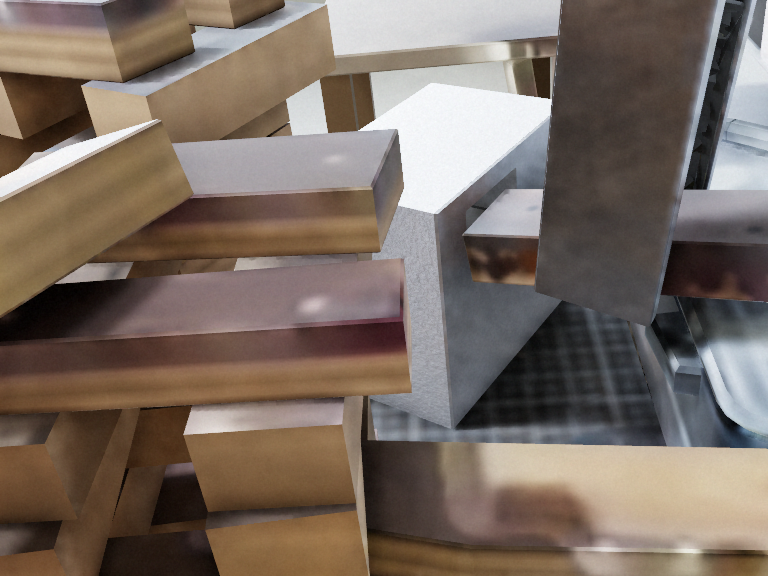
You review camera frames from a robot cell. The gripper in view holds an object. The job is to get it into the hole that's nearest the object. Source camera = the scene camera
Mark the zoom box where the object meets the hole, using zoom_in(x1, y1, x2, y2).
zoom_in(328, 90, 768, 530)
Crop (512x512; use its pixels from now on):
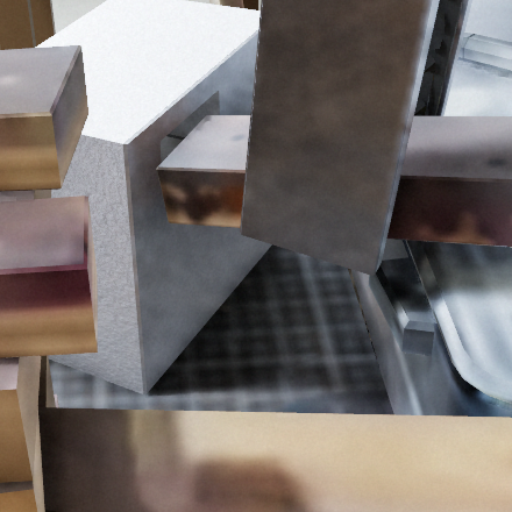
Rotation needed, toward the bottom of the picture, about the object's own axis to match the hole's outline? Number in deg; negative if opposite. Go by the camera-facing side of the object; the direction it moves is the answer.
0
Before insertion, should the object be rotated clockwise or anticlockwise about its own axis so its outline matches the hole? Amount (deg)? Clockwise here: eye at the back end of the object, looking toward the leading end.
0°
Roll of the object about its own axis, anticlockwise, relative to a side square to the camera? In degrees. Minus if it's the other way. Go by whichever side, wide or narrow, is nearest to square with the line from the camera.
+29
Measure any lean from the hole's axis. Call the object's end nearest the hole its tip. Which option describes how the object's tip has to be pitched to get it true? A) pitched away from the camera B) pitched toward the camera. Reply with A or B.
B
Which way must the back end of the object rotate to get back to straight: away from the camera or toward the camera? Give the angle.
Away from the camera, 2°
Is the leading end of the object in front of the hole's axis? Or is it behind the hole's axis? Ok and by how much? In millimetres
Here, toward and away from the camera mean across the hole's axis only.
in front, 5.9 mm
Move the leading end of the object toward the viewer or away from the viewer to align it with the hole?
away
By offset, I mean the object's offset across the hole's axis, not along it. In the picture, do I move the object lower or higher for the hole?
Move it higher in the picture.
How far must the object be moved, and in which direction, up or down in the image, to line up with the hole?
4.7 mm up
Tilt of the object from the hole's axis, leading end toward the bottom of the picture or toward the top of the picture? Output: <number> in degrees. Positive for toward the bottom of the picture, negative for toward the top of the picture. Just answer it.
+10
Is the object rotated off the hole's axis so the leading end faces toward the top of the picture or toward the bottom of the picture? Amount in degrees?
down, 10°
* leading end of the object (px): [186, 168]
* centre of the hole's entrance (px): [191, 144]
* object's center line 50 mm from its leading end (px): [458, 177]
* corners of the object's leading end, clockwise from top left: [205, 114], [215, 168], [167, 224], [154, 167]
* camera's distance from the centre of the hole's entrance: 20.3 cm
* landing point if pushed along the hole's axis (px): [173, 164]
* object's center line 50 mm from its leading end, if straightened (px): [451, 230]
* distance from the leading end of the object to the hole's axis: 7.5 mm
